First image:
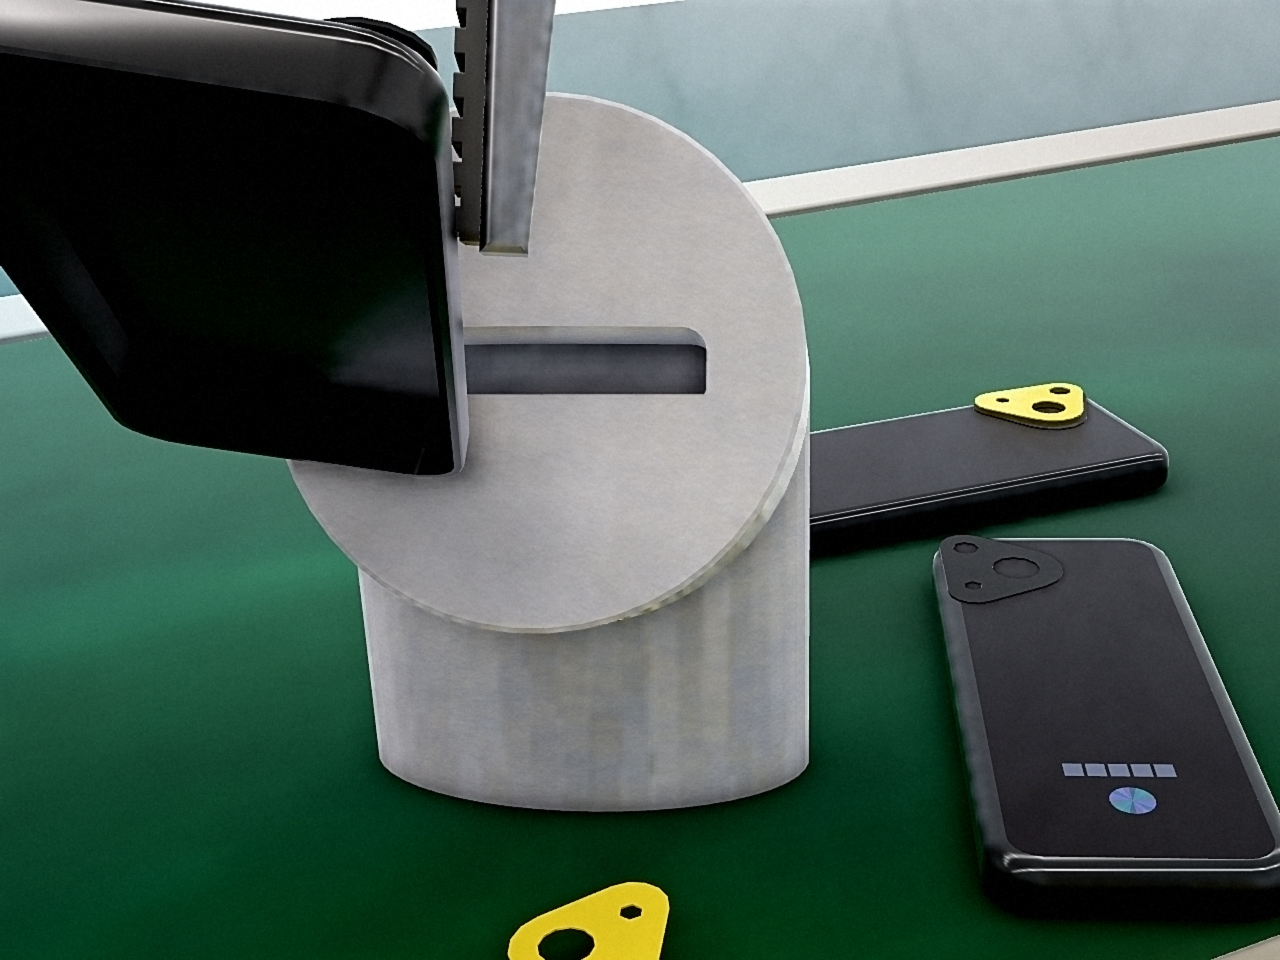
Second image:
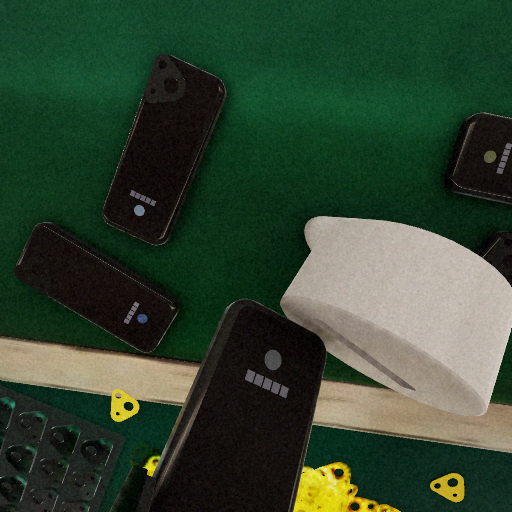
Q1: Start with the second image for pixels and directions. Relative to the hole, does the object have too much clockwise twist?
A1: Yes.

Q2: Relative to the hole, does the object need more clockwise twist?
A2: No.

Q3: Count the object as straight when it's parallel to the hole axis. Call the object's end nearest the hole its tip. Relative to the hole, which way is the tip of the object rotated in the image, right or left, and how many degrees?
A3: Left, 14 degrees

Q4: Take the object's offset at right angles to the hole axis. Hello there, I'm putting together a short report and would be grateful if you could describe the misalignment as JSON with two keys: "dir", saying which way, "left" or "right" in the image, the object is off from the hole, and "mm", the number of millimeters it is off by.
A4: {"dir": "left", "mm": 33.8}

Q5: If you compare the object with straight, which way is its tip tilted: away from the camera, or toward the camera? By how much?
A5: Away from the camera, 7 degrees

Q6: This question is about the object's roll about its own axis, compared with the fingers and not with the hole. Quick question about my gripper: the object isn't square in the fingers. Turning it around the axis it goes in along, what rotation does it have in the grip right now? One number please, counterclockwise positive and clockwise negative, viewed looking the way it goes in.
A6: -6°

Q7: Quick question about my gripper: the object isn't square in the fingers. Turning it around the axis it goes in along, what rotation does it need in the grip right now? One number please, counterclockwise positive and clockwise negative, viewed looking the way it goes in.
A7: 6°
